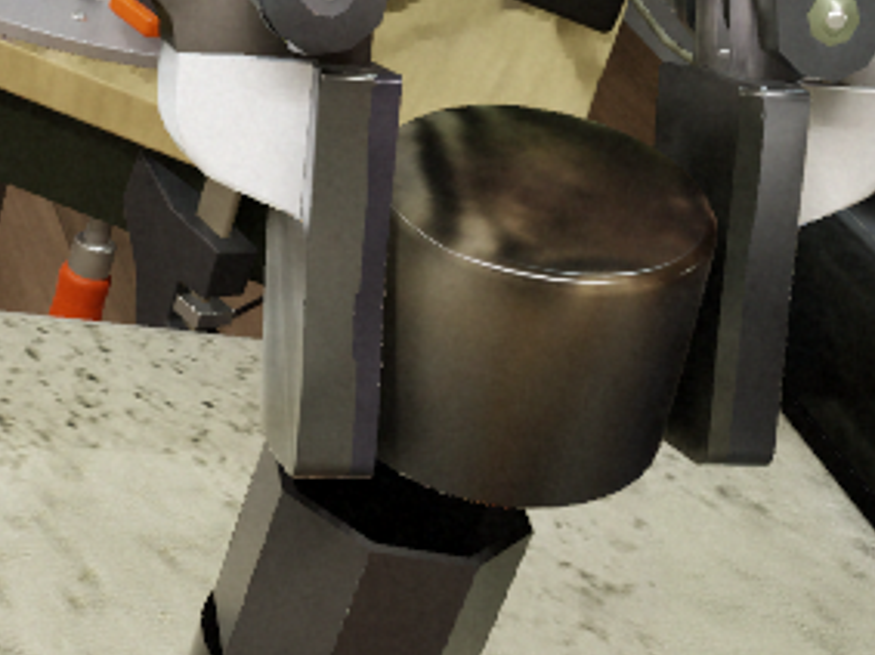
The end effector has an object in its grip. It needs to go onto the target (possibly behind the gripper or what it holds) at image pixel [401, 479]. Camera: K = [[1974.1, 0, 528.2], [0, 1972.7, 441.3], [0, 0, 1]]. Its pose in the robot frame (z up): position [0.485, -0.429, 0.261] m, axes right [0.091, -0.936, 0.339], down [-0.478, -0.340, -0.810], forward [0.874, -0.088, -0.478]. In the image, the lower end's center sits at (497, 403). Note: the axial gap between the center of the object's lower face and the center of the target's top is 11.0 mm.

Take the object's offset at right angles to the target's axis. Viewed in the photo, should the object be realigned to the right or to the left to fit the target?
Left

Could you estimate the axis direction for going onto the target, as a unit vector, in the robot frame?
[0.00, 0.00, -1.00]

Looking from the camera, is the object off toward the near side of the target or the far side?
Far side

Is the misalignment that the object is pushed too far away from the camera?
Yes

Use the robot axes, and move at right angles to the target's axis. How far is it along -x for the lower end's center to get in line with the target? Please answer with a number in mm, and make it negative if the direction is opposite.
2.0

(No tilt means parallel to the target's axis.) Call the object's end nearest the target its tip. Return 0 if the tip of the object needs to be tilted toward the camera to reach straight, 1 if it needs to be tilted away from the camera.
0

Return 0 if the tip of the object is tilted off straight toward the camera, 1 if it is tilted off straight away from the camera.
1

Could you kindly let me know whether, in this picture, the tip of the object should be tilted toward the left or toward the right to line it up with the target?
The tip should be tilted toward the left.

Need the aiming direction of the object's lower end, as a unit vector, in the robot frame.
[0.10, -0.14, -0.98]

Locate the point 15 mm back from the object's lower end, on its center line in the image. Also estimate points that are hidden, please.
(526, 278)

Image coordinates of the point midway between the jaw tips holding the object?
(506, 452)

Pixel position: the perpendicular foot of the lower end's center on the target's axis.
(435, 391)

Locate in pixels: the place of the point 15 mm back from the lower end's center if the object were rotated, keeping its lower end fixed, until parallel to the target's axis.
(549, 277)

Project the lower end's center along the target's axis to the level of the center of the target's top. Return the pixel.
(462, 490)
